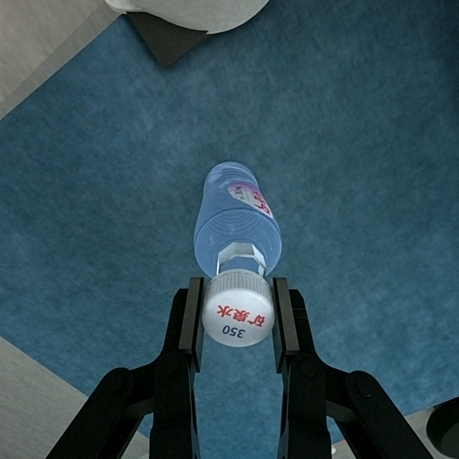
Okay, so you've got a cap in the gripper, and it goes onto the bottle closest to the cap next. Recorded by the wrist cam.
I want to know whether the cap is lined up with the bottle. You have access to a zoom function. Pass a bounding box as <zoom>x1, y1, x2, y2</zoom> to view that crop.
<zoom>180, 220, 290, 330</zoom>
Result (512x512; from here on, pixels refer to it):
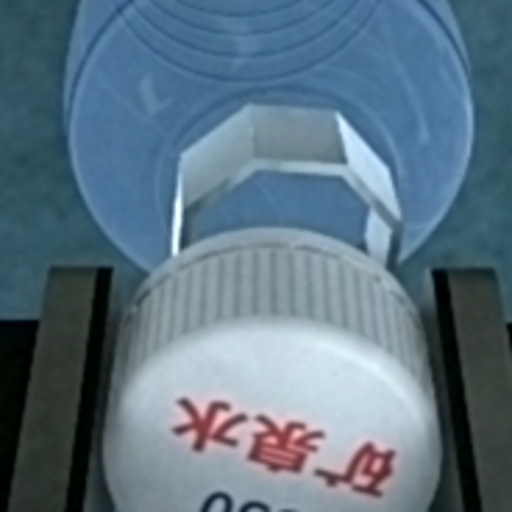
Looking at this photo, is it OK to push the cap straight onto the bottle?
No. Swing the cap's rear end 3 deg right, pivoting on its leading end. Move the cap 3.1 mm right and 3.1 mm towards the camera. Then slide it straight on.
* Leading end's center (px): (270, 359)
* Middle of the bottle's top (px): (287, 258)
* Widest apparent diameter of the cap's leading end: 309 px
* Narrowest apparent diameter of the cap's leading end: 255 px
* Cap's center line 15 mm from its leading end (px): (271, 455)
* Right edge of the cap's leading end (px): (426, 347)
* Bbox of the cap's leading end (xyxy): [116, 225, 425, 481]
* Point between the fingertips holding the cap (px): (271, 363)
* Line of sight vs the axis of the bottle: 34 deg
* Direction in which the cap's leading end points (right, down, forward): [0.02, -0.39, 0.92]
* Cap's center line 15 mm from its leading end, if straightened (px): (280, 458)
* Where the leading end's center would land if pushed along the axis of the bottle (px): (263, 283)
